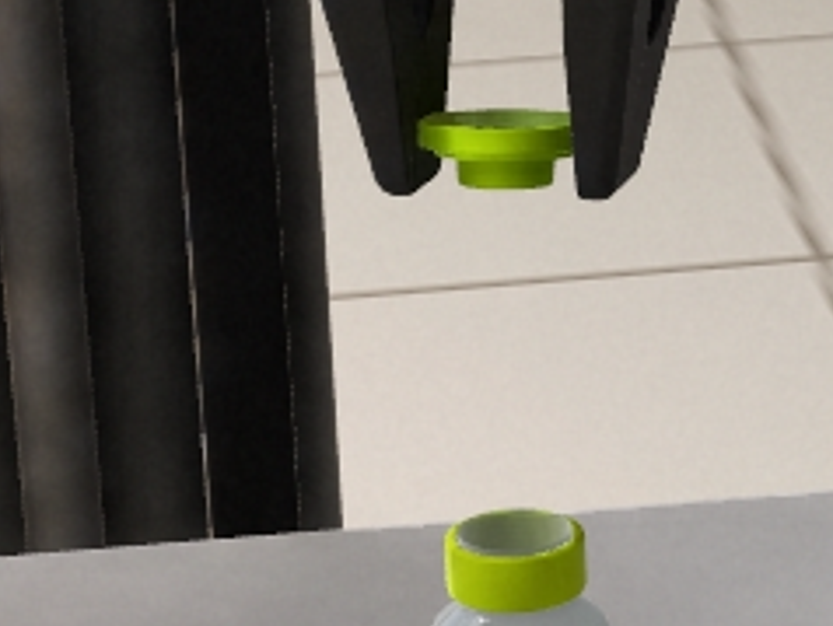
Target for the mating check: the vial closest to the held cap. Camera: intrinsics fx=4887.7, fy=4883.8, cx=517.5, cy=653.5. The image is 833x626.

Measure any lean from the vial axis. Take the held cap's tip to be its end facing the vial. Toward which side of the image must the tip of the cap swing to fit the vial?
Right
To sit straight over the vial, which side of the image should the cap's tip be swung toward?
Right
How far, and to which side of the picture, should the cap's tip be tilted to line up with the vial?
2° to the right
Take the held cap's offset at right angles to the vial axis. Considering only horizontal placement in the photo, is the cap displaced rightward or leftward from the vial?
It's displaced rightward.
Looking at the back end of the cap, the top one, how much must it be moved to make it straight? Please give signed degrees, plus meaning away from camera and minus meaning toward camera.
-11°
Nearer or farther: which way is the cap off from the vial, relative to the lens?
Farther
